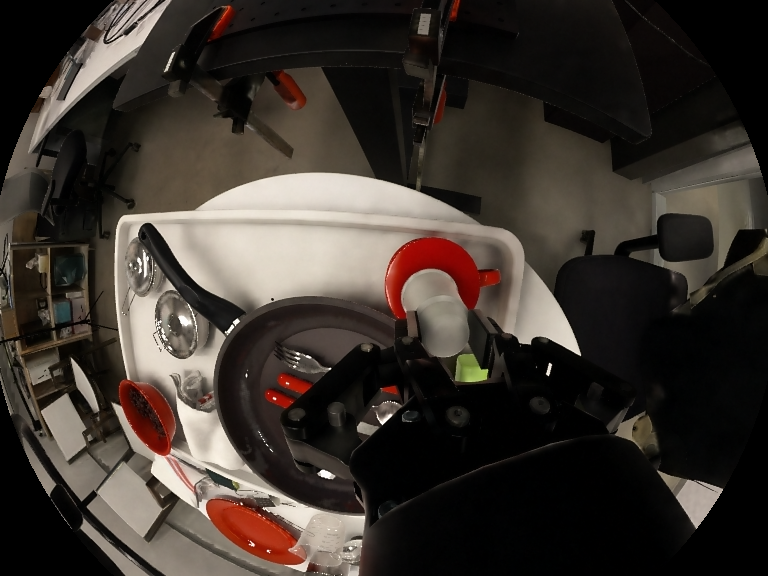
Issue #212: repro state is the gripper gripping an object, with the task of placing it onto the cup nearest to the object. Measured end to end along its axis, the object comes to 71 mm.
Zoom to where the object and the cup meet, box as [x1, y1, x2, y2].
[340, 210, 520, 390]
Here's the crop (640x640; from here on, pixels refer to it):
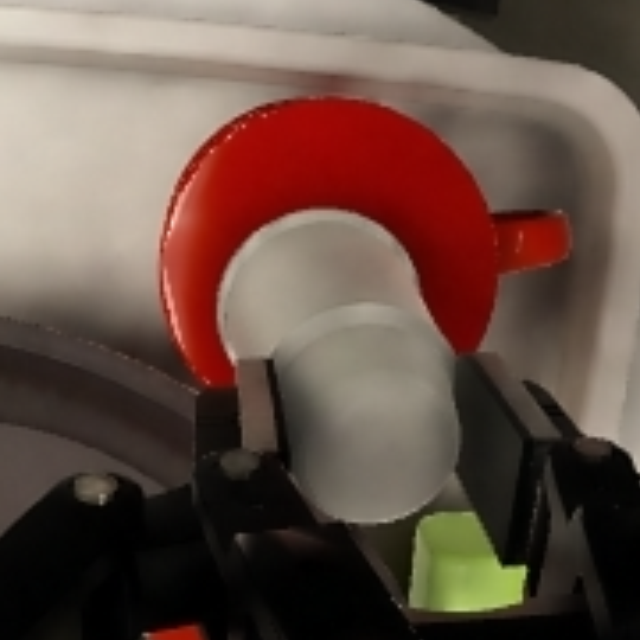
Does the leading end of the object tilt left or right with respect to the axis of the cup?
Left
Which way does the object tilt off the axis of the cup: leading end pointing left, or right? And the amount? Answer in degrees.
Left, 5°
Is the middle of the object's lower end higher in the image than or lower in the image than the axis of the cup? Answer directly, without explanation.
Lower
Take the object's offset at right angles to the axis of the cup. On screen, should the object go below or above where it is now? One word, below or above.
above
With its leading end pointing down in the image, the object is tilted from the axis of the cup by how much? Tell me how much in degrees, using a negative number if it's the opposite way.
-12
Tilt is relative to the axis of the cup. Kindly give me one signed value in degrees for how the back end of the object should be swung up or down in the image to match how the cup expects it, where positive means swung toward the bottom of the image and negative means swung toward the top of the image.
-12°
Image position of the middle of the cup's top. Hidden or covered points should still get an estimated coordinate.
x=331, y=271
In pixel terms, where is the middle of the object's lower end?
x=319, y=307
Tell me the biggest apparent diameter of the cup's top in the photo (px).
345 px
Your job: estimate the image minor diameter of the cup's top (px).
340 px
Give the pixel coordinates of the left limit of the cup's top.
x=157, y=269
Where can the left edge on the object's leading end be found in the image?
x=216, y=309
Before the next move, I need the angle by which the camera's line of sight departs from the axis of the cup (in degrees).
7°
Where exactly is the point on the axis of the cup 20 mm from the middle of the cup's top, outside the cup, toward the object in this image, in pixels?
x=338, y=280
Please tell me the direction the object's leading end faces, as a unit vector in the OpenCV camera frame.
[0.01, -0.31, 0.95]
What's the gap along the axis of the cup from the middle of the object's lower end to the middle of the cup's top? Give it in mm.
Can't tell exactly from nearly end-on: probably 3 to 27 mm. A look from the side would settle it.
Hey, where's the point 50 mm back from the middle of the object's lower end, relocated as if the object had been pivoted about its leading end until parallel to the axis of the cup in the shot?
x=337, y=346
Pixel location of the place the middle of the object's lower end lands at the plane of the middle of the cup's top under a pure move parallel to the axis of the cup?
x=317, y=303
